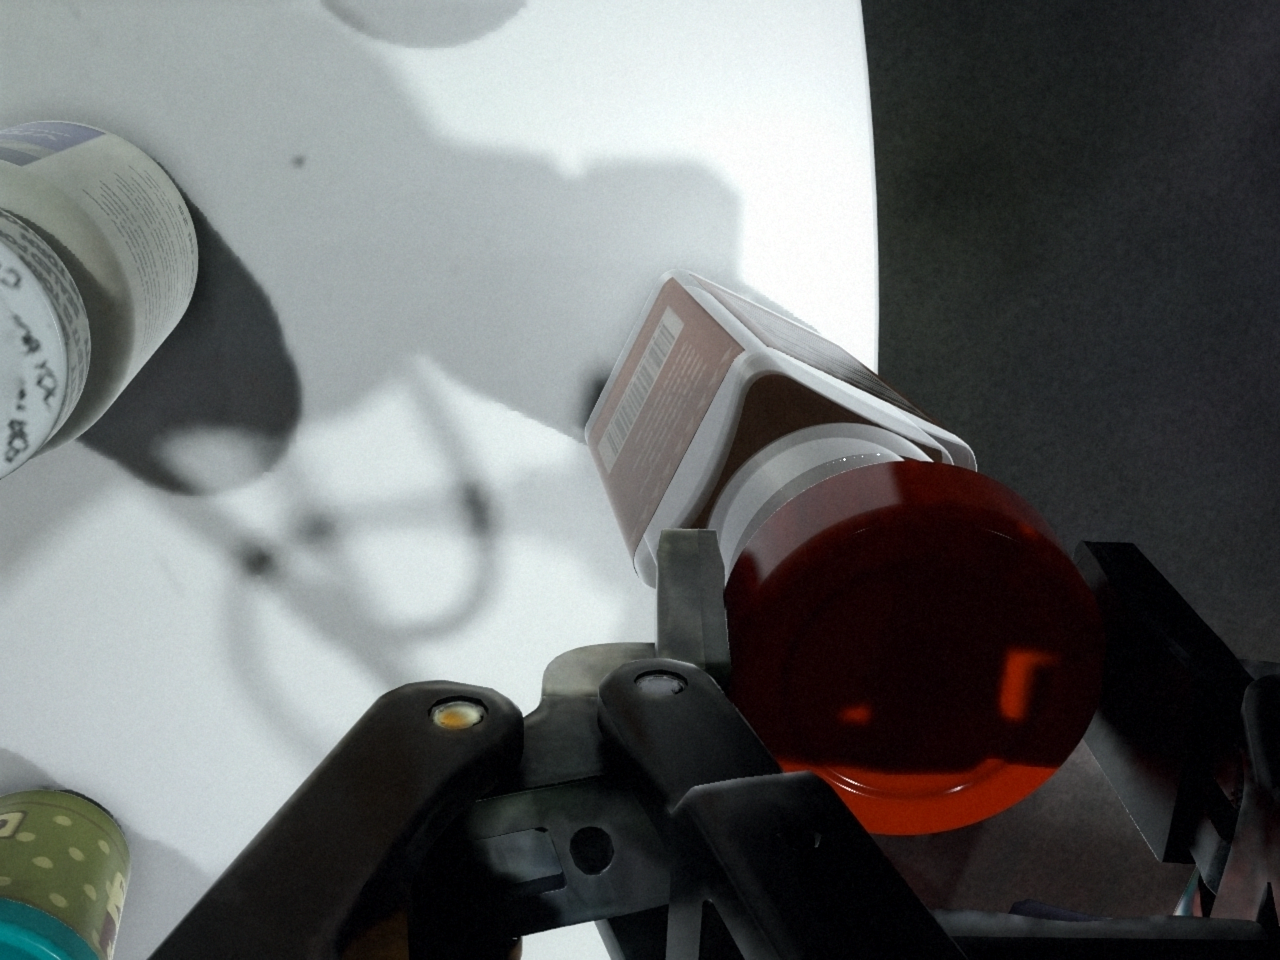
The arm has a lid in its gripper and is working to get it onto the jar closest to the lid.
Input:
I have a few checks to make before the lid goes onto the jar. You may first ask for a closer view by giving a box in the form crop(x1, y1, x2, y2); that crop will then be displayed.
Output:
crop(620, 290, 1270, 940)
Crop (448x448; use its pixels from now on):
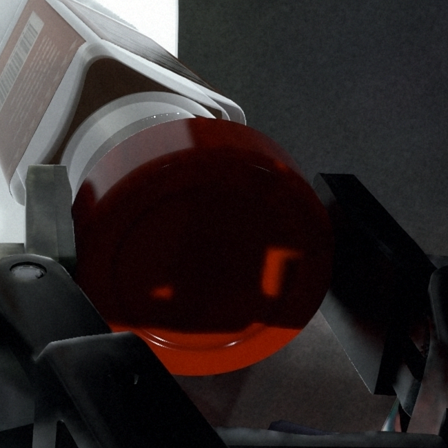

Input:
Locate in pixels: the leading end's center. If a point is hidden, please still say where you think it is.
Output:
(190, 231)

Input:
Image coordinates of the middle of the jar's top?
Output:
(167, 205)

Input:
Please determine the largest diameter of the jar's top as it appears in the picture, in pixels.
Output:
195 px

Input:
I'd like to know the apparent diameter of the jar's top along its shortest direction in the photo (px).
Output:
171 px

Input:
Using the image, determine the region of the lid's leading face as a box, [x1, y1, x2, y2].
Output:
[67, 117, 313, 334]

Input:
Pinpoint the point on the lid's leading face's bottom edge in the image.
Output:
(181, 335)

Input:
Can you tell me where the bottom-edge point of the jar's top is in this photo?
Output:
(162, 293)

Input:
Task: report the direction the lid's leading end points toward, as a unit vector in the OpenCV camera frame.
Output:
[-0.01, -0.38, 0.93]

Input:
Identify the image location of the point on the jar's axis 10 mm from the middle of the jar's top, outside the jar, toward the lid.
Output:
(183, 226)

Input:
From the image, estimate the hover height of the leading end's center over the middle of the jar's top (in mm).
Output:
15.7 mm

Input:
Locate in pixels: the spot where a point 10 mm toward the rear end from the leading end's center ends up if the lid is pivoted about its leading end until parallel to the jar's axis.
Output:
(209, 255)

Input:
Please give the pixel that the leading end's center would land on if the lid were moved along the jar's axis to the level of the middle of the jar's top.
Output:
(164, 198)

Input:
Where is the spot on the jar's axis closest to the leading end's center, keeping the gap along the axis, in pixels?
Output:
(193, 239)

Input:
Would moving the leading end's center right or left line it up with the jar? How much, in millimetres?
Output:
right, 0.8 mm

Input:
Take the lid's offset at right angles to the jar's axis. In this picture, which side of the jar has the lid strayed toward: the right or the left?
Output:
It has strayed toward the left.

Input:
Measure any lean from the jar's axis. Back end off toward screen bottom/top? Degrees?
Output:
Toward screen bottom, 4°

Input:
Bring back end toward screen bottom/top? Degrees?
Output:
Toward screen top, 4°

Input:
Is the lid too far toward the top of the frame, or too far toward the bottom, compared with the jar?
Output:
Too far toward the top

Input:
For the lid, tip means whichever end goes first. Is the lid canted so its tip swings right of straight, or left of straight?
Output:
Right

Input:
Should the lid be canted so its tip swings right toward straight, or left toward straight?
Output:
Left
